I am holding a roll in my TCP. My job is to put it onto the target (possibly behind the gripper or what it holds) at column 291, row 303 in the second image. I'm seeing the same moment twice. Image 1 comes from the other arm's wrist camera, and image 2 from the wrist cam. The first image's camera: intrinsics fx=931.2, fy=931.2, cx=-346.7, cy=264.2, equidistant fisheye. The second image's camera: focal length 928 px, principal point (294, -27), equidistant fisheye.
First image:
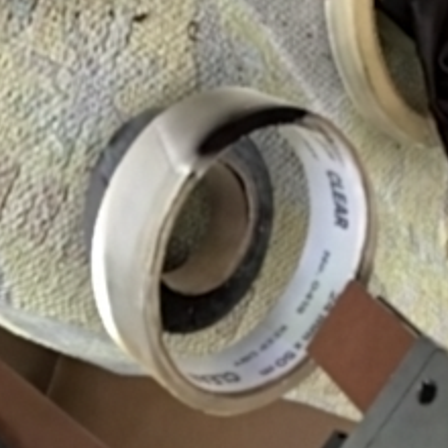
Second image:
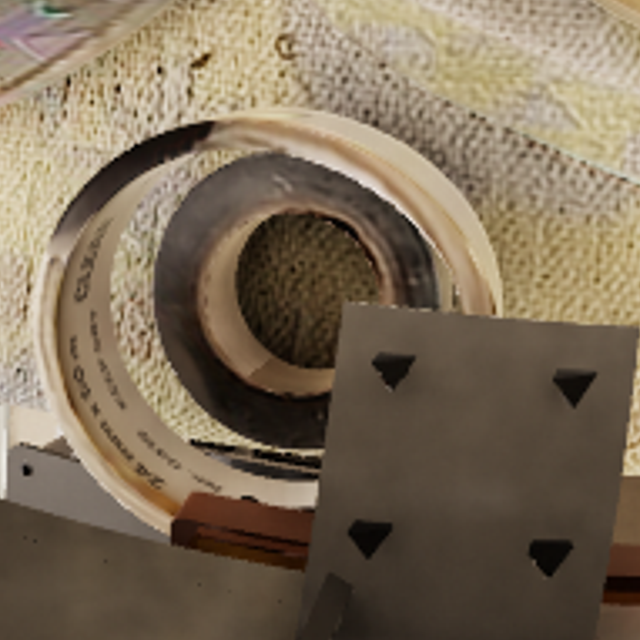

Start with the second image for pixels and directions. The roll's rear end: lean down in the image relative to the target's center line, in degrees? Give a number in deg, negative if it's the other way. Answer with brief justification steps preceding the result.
Leading end at (285, 313)
20 mm back along its center line: (261, 339)
If it were straight, that would be at (261, 329)
The difference has a component of 10.0 px down in the image
At about 4.85 px/mm, that's 10.0 / 4.85 = 2.1 mm
Its rear end leans asin(2.1 / 20) = 6° that way, so its leading end points up in the image
Answer: +6
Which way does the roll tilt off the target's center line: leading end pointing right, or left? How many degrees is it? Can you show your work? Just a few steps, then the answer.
Leading end at (285, 313)
20 mm back along its center line: (261, 339)
If it were straight, that would be at (261, 329)
The difference has a component of 0.3 px right
At about 4.91 px/mm, that's 0.3 / 4.91 = 0.1 mm
Its rear end leans asin(0.1 / 20) = 0° that way
Answer: 0°
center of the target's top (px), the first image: (201, 226)
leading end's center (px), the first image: (217, 234)
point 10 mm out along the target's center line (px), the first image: (220, 232)
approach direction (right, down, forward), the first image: [-0.11, -0.23, 0.97]
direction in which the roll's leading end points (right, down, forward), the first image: [-0.08, -0.33, 0.94]
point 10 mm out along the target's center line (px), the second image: (280, 310)
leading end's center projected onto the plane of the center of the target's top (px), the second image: (293, 307)
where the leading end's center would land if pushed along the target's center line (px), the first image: (201, 229)
